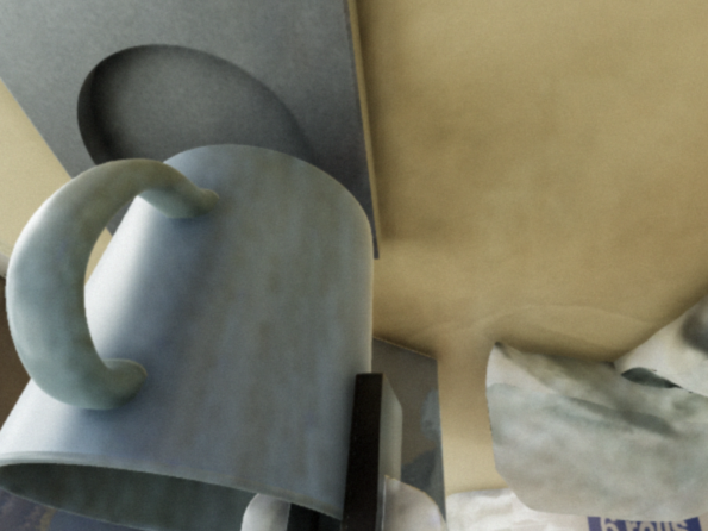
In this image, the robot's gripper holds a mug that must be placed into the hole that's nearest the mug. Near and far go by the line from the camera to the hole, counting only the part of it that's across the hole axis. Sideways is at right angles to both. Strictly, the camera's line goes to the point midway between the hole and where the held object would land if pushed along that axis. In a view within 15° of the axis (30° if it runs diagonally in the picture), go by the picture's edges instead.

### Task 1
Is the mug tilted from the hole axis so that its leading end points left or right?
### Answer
Left

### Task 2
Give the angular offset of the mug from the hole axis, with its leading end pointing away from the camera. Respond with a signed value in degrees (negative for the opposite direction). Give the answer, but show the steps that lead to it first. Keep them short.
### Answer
If it were straight, the mug would be seen about 50° from end-on
It's seen about 52° from end-on
Its back end leans 52 - 50 = 2° farther from the camera, so its leading end points closer to the camera
Answer: -2
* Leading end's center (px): [258, 233]
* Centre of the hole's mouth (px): [197, 158]
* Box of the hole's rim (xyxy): [77, 44, 312, 237]
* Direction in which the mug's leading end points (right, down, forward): [0.12, -0.81, 0.58]
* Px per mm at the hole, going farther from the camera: 2.0

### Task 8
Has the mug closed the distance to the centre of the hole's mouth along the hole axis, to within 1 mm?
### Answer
No
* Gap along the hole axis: 26.1 mm
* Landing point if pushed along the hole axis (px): [273, 182]
